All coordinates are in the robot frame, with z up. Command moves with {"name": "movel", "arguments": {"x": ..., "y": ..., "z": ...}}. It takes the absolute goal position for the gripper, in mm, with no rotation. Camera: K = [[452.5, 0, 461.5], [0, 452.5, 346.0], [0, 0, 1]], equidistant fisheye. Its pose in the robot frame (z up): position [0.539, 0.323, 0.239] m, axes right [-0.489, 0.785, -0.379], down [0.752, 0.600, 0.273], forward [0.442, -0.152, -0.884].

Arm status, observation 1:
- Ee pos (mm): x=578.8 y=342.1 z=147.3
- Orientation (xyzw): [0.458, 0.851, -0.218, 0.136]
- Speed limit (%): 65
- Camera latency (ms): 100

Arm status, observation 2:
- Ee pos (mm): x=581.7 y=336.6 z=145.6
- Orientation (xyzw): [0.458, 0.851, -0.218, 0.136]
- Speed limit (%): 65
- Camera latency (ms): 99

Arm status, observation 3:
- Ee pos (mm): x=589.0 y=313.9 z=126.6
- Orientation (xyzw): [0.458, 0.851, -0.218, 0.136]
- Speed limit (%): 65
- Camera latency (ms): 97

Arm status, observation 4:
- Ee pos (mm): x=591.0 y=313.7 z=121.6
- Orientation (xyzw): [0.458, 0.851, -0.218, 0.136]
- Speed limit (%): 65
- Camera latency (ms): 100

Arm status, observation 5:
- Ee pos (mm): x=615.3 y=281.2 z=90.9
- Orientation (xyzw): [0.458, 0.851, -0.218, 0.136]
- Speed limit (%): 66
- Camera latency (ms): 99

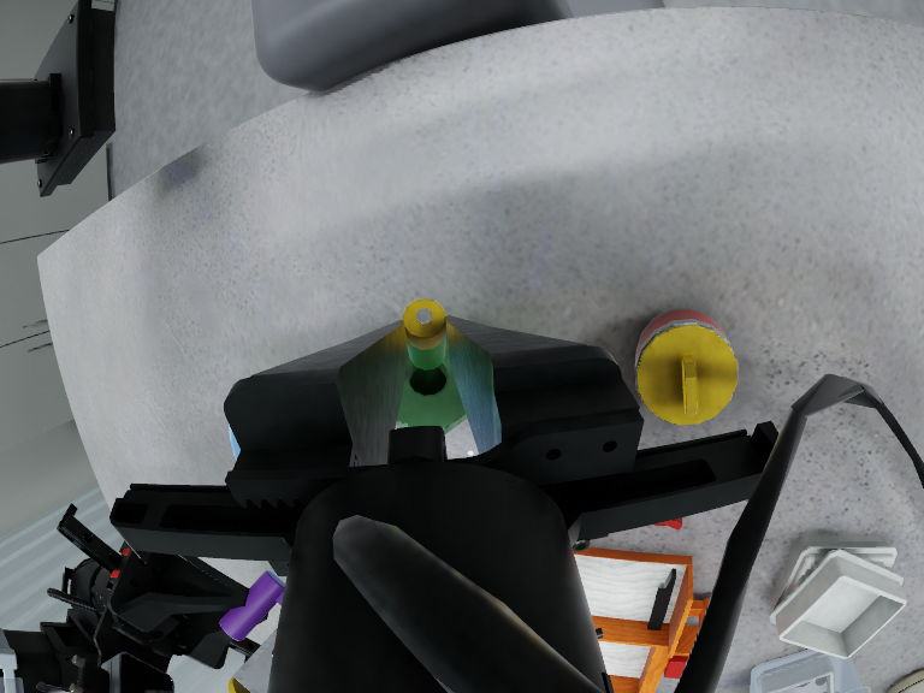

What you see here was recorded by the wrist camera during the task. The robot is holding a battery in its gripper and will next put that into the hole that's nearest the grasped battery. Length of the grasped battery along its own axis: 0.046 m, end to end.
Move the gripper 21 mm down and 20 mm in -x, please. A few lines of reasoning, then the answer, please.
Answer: Now at x=615.3 y=281.2 z=90.9
Move by x=-20.0 y=0.0 z=-21.0
x: 615.3 - 20.0 = 595.3
y: 281.2 + 0.0 = 281.2
z: 90.9 - 21.0 = 69.9
Final answer: {"name": "movel", "arguments": {"x": 595.3, "y": 281.2, "z": 69.9}}
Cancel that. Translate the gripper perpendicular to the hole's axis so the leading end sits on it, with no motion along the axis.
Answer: {"name": "movel", "arguments": {"x": 619.5, "y": 285.6, "z": 94.7}}
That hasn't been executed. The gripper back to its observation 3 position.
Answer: {"name": "movel", "arguments": {"x": 589.0, "y": 313.9, "z": 126.6}}
